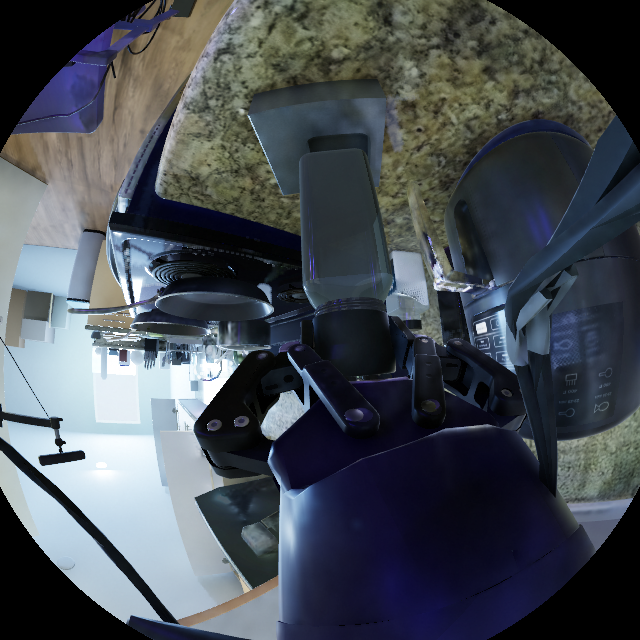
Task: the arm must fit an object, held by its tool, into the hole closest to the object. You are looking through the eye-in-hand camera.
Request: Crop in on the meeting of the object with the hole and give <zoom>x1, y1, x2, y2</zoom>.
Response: <zoom>140, 120, 500, 480</zoom>
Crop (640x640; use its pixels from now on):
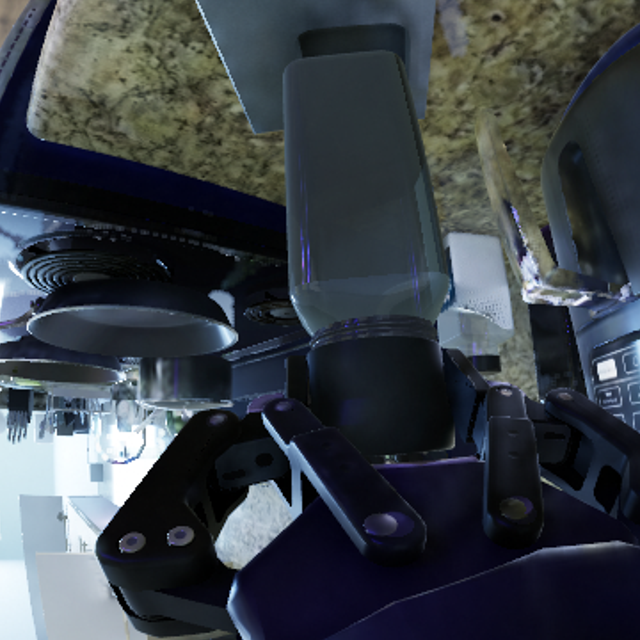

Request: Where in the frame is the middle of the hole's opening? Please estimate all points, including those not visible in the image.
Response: (355, 65)

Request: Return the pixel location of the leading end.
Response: (346, 90)

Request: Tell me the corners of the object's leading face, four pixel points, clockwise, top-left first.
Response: (283, 58), (400, 47), (397, 120), (300, 129)

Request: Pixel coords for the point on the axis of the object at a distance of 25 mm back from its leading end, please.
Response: (351, 125)

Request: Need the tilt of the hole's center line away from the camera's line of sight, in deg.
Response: 42.5

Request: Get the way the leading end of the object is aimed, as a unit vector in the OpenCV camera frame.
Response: [-0.06, -0.98, 0.21]

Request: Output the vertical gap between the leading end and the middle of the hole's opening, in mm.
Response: 23.7

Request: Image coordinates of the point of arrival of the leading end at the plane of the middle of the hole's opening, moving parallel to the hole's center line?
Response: (343, 61)

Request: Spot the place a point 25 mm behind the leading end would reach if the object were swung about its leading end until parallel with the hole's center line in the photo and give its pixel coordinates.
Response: (349, 126)

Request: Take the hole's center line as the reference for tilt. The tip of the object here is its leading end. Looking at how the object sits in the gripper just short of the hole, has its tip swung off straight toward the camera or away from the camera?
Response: Its tip has swung 1.6° away from the camera.

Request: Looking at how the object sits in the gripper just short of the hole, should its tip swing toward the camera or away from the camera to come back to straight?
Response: Its tip should swing 1.6° toward the camera.

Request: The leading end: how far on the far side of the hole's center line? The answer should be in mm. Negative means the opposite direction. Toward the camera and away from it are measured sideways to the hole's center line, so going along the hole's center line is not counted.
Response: -4.0

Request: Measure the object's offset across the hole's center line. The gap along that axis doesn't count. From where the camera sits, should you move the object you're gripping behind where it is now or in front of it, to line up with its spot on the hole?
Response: Behind

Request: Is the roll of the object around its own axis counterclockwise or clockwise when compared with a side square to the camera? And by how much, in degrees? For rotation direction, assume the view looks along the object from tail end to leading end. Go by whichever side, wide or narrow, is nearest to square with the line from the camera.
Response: 1.9 deg clockwise

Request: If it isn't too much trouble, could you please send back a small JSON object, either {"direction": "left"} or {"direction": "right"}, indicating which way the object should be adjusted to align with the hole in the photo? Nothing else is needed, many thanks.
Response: {"direction": "right"}

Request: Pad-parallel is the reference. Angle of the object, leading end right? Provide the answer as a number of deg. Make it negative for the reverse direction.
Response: -1.1

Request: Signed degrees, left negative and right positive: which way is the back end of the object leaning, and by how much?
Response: +1.9°

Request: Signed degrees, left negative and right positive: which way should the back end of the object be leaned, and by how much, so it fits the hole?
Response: -1.9°
